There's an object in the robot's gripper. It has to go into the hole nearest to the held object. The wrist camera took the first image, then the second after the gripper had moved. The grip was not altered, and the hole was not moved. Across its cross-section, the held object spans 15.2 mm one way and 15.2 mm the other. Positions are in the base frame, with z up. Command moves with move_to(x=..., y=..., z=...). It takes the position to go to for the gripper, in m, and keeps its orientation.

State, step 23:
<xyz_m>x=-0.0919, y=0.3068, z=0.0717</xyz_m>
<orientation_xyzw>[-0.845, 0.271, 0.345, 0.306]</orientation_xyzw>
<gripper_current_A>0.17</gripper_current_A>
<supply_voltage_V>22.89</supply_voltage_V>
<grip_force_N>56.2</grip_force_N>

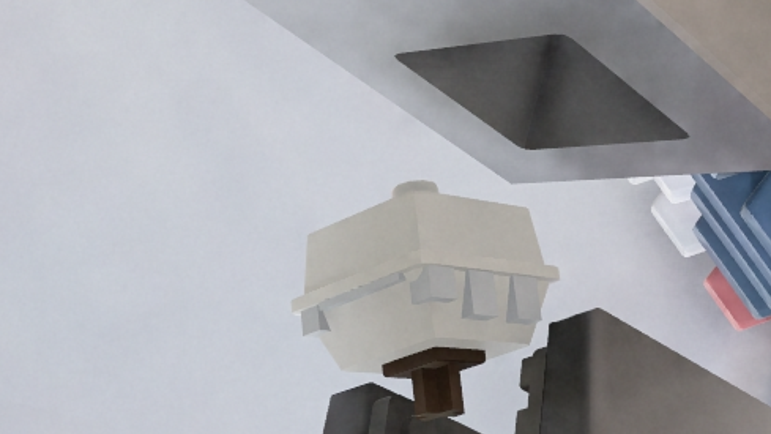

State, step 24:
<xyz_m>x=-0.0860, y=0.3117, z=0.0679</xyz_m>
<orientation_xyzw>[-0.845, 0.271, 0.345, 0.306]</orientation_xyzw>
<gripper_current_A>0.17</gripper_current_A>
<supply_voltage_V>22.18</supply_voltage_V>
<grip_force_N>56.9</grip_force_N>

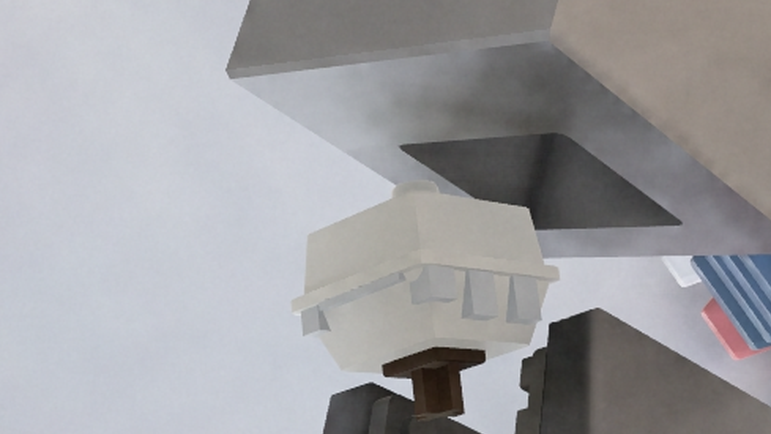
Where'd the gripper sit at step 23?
x=-0.0919, y=0.3068, z=0.0717
